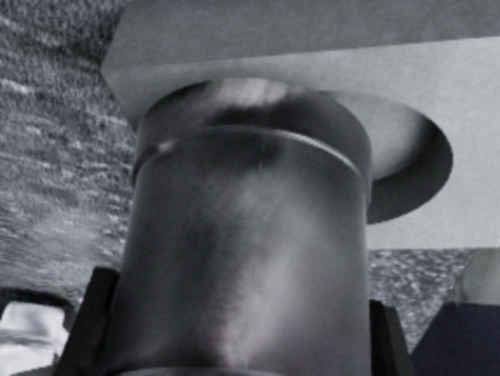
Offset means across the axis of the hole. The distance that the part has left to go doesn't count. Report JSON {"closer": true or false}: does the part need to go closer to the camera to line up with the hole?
{"closer": false}
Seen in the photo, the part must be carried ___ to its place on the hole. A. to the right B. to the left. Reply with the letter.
A
